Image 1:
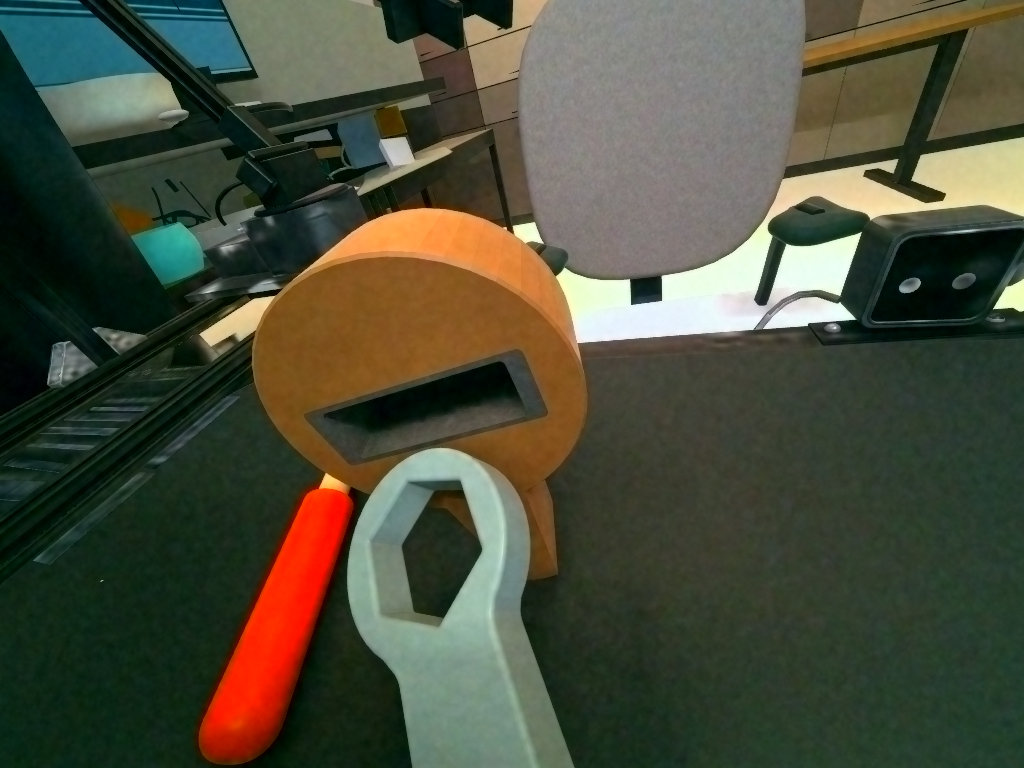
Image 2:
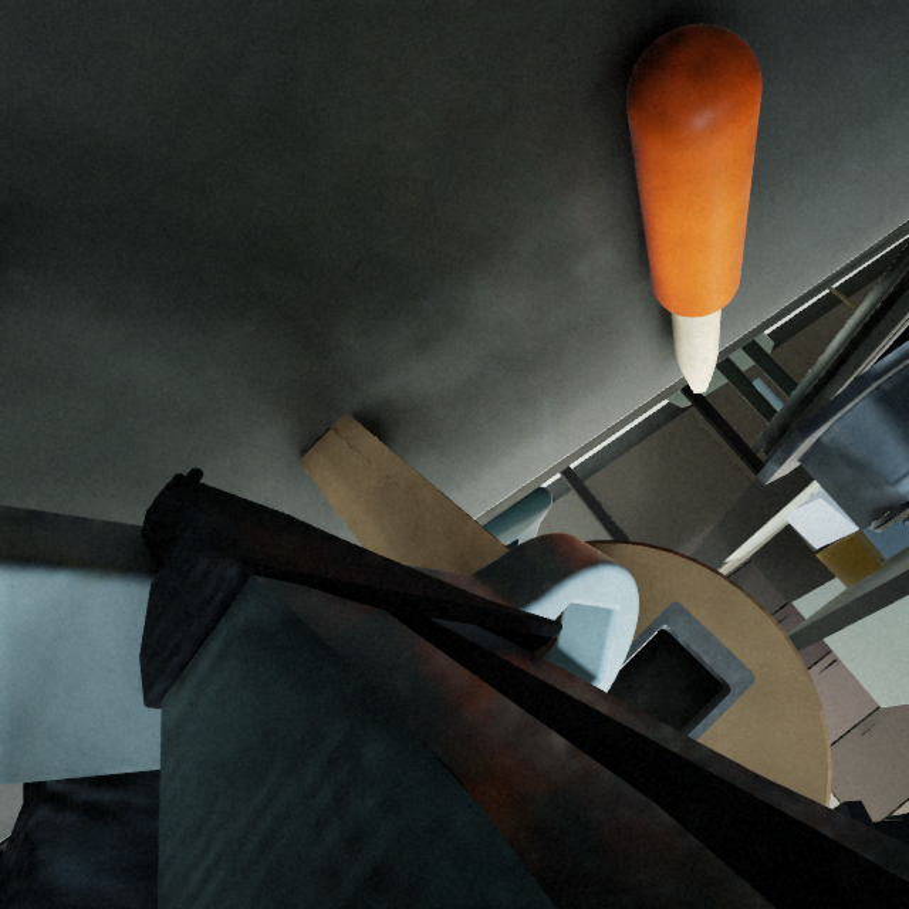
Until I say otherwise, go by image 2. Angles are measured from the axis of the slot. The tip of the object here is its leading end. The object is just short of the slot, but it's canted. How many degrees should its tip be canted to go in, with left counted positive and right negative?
+25.7°
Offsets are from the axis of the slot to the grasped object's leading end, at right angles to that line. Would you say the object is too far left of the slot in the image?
Yes
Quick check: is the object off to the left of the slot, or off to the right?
It's off to the left.
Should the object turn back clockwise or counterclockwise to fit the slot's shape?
clockwise
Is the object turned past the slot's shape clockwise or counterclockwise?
counterclockwise
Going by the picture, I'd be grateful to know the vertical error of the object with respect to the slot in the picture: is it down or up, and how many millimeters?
Up, 14 mm
